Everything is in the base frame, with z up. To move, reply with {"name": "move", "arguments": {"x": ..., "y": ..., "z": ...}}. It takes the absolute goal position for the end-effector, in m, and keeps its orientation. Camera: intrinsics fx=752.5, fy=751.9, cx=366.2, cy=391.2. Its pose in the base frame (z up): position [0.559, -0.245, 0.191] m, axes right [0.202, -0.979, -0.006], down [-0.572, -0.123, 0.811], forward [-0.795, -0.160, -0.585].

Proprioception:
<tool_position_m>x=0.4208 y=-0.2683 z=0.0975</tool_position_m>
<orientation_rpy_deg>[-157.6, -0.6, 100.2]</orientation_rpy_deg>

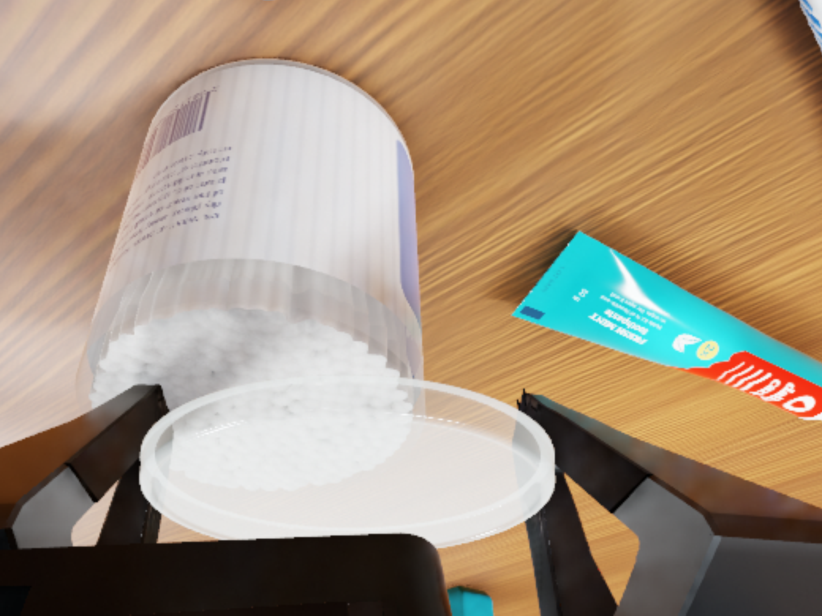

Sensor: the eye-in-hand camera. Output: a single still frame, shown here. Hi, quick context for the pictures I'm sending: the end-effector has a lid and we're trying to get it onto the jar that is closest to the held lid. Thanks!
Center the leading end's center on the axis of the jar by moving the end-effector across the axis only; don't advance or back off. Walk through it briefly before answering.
Now at x=0.4208 y=-0.2683 z=0.0975
Move by x=-0.0100 y=0.0196 z=0.0000
x: 0.4208 - 0.0100 = 0.4108
y: -0.2683 + 0.0196 = -0.2487
z: 0.0975 + 0.0000 = 0.0975
Final answer: {"name": "move", "arguments": {"x": 0.4108, "y": -0.2487, "z": 0.0975}}
